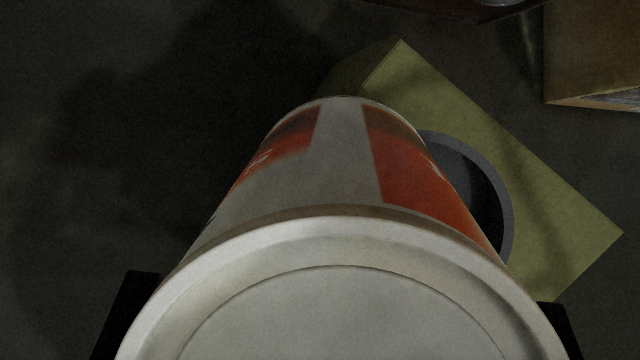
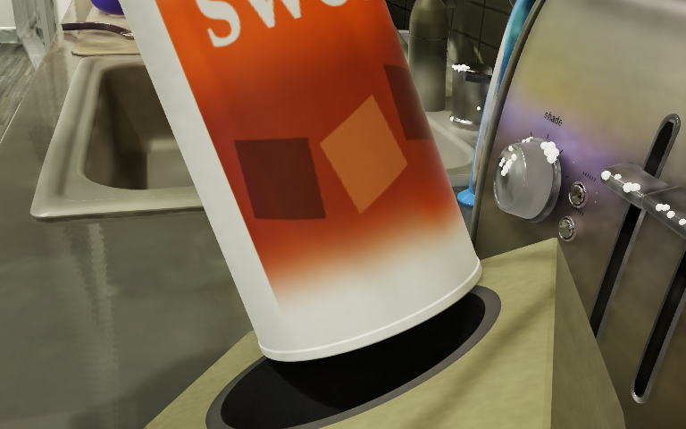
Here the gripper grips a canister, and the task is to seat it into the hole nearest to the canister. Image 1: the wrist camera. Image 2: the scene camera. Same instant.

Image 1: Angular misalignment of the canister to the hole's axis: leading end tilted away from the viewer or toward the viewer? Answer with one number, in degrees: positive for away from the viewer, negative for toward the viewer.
+1
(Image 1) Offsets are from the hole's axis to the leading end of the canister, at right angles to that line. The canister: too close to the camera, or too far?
Too close
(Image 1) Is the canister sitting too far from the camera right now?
No
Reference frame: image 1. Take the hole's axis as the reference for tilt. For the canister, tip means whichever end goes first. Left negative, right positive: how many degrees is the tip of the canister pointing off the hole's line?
-2°
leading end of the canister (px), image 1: [342, 186]
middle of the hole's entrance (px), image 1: [409, 230]
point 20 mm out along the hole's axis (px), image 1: [413, 246]
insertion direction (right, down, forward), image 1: [0.06, -0.24, 0.97]
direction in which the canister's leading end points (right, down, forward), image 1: [0.03, -0.22, 0.97]
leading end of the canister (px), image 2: [370, 304]
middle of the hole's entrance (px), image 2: [351, 351]
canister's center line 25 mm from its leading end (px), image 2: [343, 234]
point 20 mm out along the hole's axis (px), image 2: [323, 286]
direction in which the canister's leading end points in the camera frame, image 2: [0.35, 0.93, 0.13]
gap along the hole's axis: 2 mm
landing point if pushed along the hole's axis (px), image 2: [372, 309]
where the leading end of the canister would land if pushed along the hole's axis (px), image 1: [342, 185]
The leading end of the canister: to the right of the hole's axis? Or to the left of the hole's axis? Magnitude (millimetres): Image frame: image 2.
11 mm right
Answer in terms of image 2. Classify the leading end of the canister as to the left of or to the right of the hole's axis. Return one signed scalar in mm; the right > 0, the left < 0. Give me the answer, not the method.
+11
